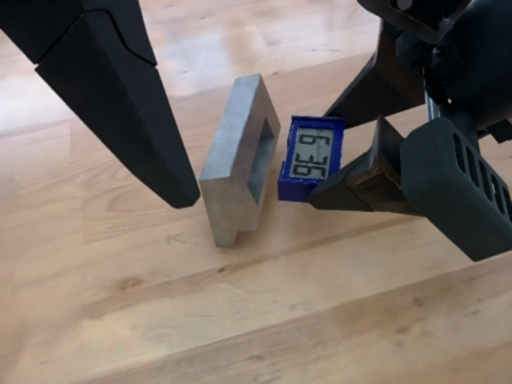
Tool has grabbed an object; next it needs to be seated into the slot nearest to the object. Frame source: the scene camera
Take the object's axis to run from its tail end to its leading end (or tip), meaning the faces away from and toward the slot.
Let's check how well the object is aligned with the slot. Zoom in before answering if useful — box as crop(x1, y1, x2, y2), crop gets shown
crop(210, 80, 360, 230)
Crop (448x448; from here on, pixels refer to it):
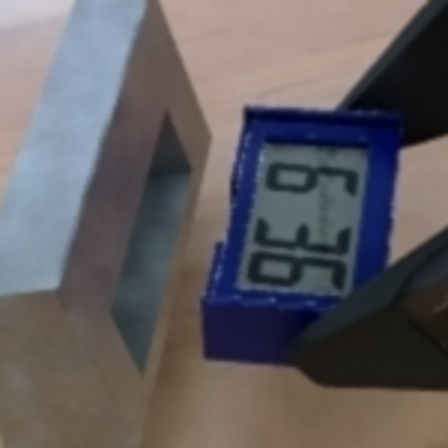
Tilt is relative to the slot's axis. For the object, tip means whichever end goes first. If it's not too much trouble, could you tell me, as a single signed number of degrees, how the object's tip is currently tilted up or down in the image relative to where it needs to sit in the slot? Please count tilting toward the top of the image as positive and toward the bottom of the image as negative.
+11°
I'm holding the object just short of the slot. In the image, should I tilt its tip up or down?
Down
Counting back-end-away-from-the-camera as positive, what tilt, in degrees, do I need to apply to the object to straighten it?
-10 degrees
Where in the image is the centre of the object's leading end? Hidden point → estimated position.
[223, 226]
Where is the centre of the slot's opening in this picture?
[155, 236]
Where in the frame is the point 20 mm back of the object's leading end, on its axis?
[320, 233]
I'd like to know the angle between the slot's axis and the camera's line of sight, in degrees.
69
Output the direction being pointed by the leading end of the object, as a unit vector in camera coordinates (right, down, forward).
[-0.98, -0.08, 0.18]
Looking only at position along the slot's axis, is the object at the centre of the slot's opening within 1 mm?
no
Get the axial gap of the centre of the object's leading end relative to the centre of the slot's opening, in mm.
16
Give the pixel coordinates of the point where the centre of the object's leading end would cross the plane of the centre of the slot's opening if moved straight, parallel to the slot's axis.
[151, 235]
